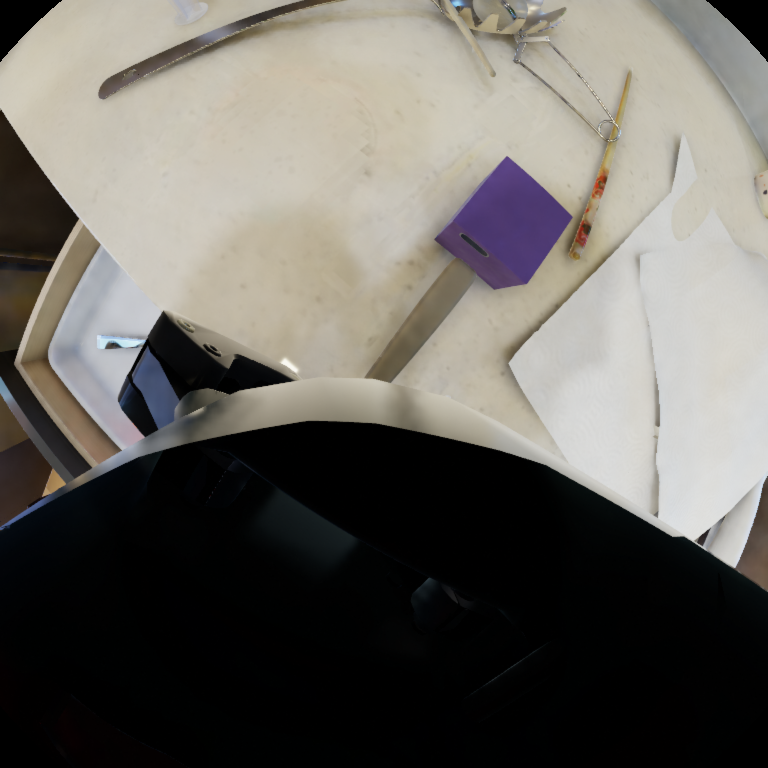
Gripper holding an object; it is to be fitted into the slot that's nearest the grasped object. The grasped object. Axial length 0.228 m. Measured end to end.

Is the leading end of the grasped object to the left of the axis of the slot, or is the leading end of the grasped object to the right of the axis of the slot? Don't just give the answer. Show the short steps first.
Leading end at (467, 264), slot at (474, 245)
Gap along the axis ≈ 10.0 mm
Pushed straight in, it lands at (479, 249)
Its miss has a component of 6.7 px to the right
Scale that way ≈ 2.11 px/mm
Offset = 6.7 / 2.11 = 3.2 mm
Answer: right
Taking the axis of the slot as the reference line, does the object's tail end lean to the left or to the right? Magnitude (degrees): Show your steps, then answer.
Leading end at (467, 264)
50 mm back along its center line: (402, 347)
If it were straight, that would be at (403, 348)
The difference has a component of 1.5 px to the left
At about 2.16 px/mm, that's 1.5 / 2.16 = 0.7 mm
Its tail end leans asin(0.7 / 50) = 1° that way, so its leading end points to the right
Answer: left, 1°
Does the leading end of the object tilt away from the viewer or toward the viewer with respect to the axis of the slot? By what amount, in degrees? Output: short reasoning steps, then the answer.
If it were straight, the object would be seen about 72° from end-on
It's seen about 75° from end-on
Its tail end leans 75 - 72 = 3° away from the viewer, so its leading end points toward the viewer
Answer: toward, 3°
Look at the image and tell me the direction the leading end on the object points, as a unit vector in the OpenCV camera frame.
[0.61, -0.78, -0.16]
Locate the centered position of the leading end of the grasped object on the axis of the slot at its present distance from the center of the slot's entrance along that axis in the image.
(462, 260)
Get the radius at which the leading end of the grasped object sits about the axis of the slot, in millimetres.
3.2 mm
